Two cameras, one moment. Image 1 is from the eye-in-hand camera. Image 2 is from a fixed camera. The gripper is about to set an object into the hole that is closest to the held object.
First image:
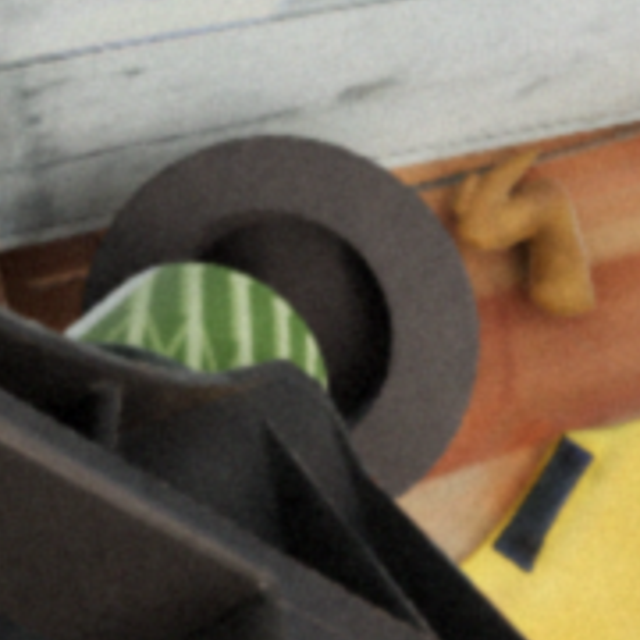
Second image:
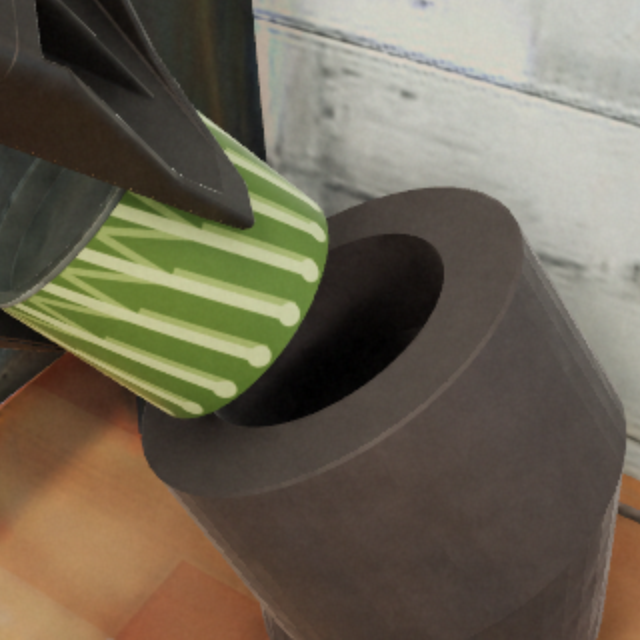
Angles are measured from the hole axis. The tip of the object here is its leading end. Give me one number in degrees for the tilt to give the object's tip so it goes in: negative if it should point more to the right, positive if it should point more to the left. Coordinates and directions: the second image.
+17°
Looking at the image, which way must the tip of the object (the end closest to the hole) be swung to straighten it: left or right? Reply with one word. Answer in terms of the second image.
left
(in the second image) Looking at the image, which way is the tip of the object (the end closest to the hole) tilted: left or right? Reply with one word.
right
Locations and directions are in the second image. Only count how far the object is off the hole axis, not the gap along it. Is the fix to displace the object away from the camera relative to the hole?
No
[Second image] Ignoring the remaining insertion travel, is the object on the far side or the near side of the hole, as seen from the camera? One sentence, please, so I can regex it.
It is on the far side.
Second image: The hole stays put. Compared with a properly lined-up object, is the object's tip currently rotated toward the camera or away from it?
The tip is rotated 4° away from the camera.
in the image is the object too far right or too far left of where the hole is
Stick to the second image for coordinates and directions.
too far left
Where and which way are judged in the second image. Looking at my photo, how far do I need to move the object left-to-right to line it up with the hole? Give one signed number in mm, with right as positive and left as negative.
+14.3 mm
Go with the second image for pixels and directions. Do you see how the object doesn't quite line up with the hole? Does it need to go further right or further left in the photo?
It needs to go further right.
